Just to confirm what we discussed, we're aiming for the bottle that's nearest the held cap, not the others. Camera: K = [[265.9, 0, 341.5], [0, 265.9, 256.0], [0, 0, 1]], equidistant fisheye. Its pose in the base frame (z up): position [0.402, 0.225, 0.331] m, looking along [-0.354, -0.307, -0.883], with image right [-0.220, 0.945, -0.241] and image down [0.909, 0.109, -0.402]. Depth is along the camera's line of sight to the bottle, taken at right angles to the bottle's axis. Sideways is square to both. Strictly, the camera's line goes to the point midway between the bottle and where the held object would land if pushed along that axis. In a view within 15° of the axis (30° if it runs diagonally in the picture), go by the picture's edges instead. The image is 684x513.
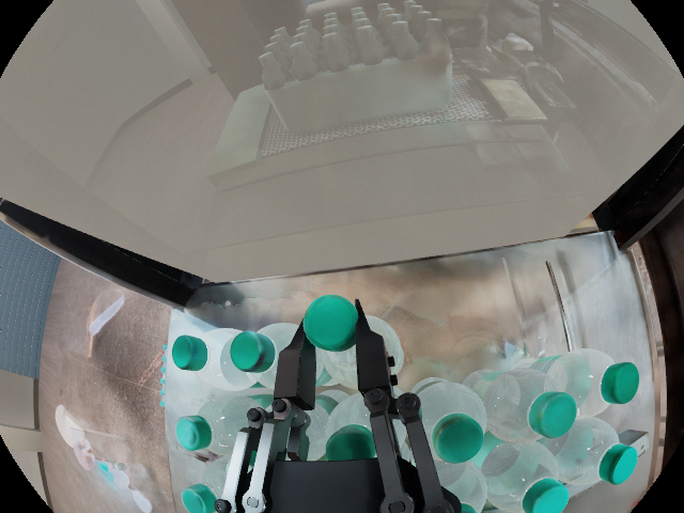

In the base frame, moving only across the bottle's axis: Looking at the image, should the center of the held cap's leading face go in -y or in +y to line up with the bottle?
+y
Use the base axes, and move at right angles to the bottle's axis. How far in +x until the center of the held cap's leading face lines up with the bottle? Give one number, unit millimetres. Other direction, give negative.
10.3
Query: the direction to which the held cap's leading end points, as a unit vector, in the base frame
[-0.02, 0.00, -1.00]
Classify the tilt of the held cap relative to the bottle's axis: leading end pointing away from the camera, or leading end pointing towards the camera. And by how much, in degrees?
0°
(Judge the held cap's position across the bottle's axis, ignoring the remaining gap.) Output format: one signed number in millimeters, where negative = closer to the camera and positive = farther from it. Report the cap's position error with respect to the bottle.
5.2
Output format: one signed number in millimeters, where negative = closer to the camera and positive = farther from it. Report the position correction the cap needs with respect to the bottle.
-5.2
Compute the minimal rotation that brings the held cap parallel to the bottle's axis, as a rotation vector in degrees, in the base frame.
[0, -1, 0]
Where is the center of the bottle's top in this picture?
(344,346)
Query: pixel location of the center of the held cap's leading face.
(337,326)
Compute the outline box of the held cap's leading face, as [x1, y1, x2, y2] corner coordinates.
[312, 300, 363, 351]
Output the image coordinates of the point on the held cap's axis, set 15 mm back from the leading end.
(330,321)
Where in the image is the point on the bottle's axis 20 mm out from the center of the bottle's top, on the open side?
(335,343)
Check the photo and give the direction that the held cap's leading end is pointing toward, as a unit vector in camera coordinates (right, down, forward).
[0.24, 0.39, 0.89]
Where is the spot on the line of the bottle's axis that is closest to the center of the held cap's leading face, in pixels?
(337,343)
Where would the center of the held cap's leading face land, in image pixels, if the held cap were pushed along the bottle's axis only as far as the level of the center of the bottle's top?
(343,329)
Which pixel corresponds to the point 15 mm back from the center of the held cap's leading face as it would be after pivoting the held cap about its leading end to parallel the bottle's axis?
(330,321)
